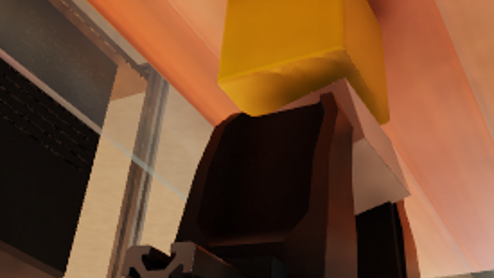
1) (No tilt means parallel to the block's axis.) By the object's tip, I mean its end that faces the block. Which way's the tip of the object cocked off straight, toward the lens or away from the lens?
Away
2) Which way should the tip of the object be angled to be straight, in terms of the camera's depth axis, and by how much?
Toward the camera, 2°
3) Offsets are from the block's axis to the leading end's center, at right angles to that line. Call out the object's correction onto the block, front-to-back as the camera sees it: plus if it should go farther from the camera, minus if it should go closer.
-2.9 mm
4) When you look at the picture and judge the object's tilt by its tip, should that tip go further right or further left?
The tip should go further right.
